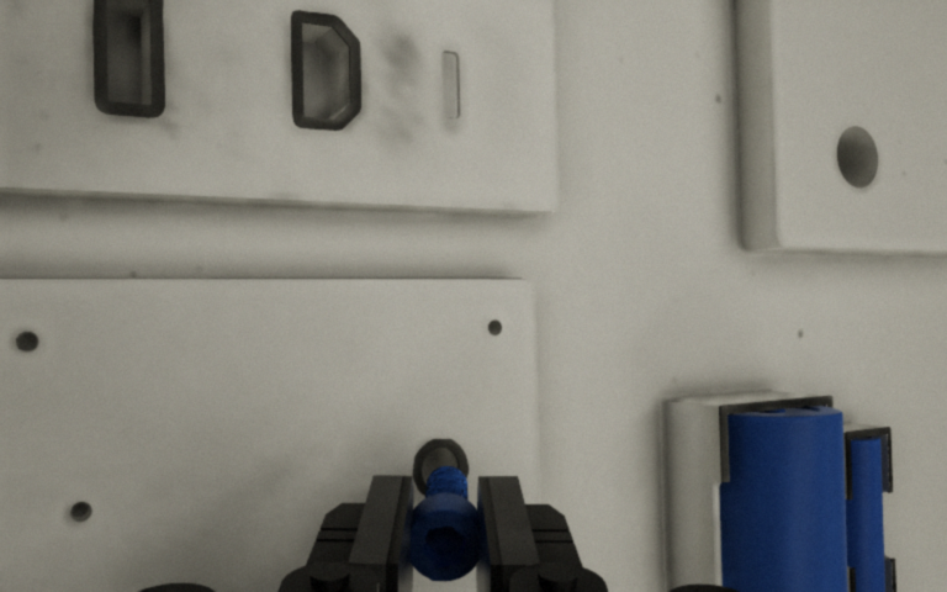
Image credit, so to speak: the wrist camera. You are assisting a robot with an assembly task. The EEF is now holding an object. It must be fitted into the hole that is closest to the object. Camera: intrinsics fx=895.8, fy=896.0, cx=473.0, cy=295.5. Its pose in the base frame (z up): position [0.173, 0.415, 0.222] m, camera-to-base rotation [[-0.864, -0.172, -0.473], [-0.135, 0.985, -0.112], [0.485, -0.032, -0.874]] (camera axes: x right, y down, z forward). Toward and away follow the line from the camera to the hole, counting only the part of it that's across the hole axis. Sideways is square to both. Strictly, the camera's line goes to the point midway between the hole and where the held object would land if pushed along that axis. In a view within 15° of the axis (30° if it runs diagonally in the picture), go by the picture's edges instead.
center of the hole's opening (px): (440, 469)
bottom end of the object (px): (446, 484)
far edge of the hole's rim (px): (458, 474)
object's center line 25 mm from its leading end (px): (446, 537)
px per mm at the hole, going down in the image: 4.9
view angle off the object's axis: 20°
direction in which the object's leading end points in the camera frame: [-0.03, -0.15, 0.99]
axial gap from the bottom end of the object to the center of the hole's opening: 9.3 mm
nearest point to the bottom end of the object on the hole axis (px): (462, 475)
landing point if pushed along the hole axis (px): (426, 477)
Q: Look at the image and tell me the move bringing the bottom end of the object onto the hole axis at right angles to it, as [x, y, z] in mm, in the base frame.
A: [-3.1, -2.1, 0.0]
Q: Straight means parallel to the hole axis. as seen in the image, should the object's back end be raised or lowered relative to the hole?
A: it should be raised.
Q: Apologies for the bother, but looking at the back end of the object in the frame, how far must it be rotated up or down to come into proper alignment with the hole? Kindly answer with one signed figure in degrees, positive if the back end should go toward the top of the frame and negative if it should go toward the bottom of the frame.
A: +19°
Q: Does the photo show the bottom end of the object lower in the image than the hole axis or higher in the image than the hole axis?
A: lower
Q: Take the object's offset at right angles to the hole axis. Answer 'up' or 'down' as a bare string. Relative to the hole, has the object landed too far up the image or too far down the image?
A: down
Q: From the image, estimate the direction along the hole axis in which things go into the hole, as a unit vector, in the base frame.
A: [0.00, 0.00, -1.00]
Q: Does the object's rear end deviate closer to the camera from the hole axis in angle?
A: yes
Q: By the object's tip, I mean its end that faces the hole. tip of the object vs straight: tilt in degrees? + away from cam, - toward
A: +23°
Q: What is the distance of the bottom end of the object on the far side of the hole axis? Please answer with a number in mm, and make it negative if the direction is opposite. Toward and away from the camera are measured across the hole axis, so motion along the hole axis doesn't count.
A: -2.7
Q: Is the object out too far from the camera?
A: No
